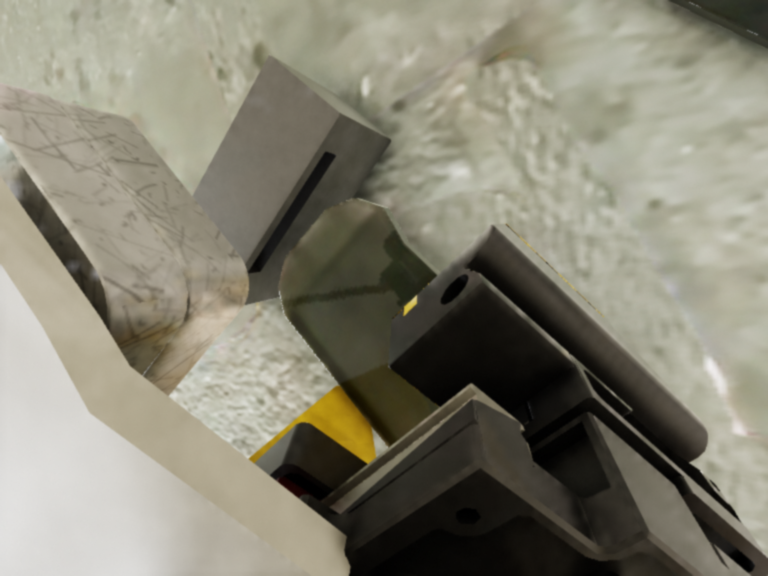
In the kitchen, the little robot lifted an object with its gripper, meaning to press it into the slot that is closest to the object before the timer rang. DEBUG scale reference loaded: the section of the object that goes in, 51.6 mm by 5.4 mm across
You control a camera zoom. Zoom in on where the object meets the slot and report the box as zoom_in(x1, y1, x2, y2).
zoom_in(130, 50, 460, 380)
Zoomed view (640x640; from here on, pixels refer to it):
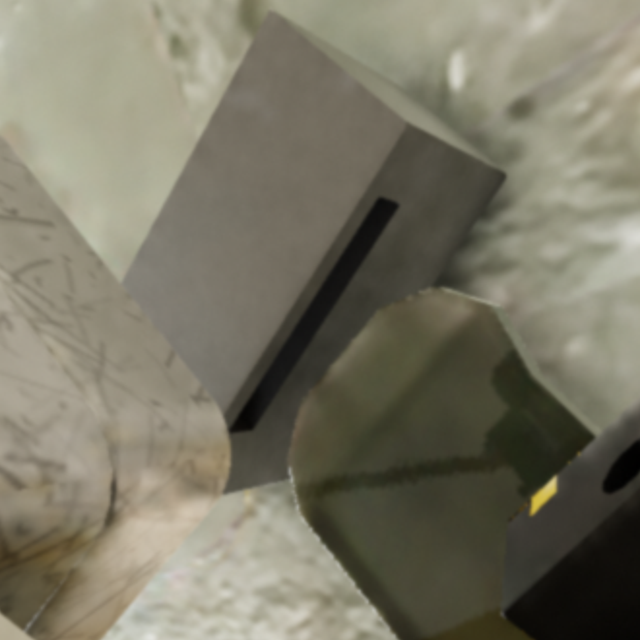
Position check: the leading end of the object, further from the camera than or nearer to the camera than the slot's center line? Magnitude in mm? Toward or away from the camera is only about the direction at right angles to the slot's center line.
further, 5.2 mm
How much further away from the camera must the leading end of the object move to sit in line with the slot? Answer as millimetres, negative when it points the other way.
-5.2
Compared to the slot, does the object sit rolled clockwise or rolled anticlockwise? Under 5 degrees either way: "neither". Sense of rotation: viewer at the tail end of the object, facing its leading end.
neither
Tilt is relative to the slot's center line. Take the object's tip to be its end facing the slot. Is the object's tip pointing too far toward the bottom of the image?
No
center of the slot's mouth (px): [310, 322]
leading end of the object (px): [343, 357]
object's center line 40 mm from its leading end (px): [479, 514]
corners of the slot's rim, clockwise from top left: [379, 196], [401, 203], [252, 430], [226, 433]
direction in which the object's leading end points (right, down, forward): [-0.65, -0.73, 0.20]
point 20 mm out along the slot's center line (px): [385, 392]
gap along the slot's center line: 7.1 mm
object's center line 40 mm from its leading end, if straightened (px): [494, 499]
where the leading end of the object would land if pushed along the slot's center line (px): [317, 333]
